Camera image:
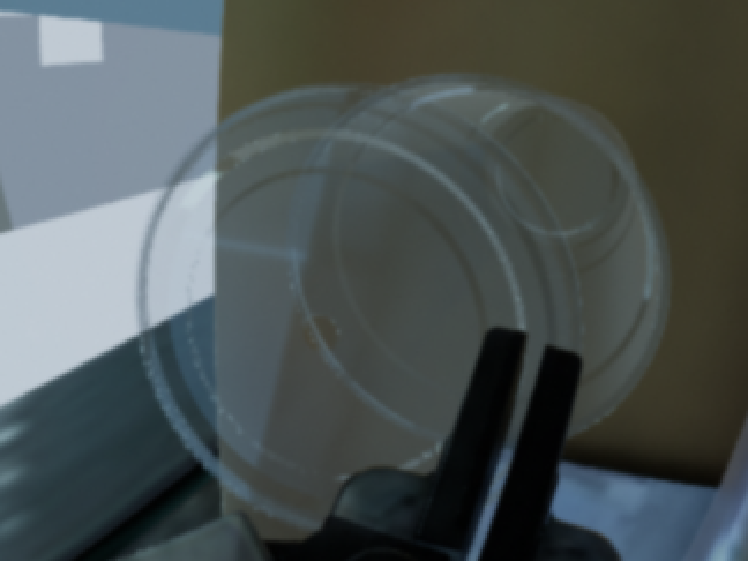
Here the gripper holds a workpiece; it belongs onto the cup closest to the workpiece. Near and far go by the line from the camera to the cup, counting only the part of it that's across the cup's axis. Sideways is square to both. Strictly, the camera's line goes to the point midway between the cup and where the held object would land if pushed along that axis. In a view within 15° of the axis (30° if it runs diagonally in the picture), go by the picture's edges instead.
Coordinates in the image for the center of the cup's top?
(460, 280)
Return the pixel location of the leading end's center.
(336, 324)
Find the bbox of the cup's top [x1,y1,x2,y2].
[285, 73, 671, 452]
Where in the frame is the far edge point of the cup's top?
(342, 383)
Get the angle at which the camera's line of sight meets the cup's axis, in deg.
29
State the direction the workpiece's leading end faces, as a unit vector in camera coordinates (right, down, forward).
[0.32, 0.05, 0.95]
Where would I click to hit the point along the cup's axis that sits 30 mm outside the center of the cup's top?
(405, 338)
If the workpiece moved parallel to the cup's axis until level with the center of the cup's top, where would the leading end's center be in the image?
(391, 280)
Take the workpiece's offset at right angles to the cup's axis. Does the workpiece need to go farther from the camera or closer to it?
Closer to the camera, by 13 mm.
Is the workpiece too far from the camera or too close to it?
Too far from the camera, by 13 mm.
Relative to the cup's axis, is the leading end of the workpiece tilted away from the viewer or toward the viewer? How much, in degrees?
13° away
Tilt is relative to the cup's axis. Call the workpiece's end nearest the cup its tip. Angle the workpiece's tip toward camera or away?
toward
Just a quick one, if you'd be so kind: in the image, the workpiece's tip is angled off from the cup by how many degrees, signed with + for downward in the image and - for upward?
+3°
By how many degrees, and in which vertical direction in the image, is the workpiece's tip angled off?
3° down
